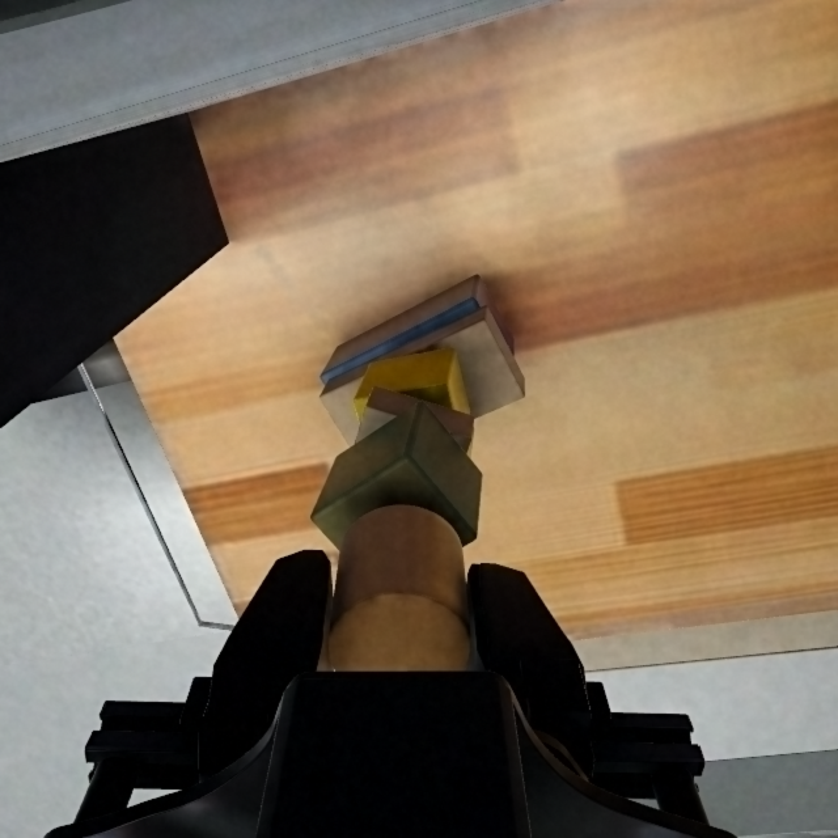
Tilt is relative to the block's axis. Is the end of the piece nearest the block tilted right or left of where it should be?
left
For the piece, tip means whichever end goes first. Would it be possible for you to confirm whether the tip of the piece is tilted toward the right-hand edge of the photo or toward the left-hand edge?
It is tilted toward the left-hand edge.
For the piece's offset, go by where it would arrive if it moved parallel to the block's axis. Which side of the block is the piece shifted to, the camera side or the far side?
The far side, 1.6 mm.
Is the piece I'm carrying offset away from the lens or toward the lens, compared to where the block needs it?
It's offset away from the lens.
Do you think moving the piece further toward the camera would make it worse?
No
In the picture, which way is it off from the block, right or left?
right
